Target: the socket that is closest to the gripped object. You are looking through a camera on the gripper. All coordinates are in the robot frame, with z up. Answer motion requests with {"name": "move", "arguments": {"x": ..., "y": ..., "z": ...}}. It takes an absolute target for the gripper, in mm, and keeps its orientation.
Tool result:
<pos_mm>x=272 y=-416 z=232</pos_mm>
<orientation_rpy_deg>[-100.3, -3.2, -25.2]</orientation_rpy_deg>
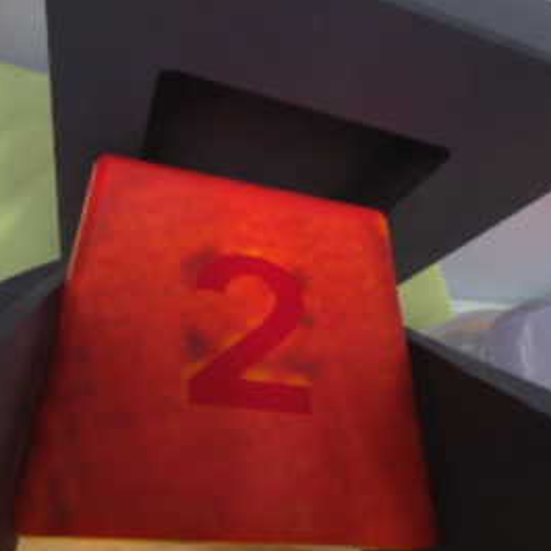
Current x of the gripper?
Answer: 272

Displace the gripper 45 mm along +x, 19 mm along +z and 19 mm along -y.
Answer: {"name": "move", "arguments": {"x": 317, "y": -435, "z": 251}}
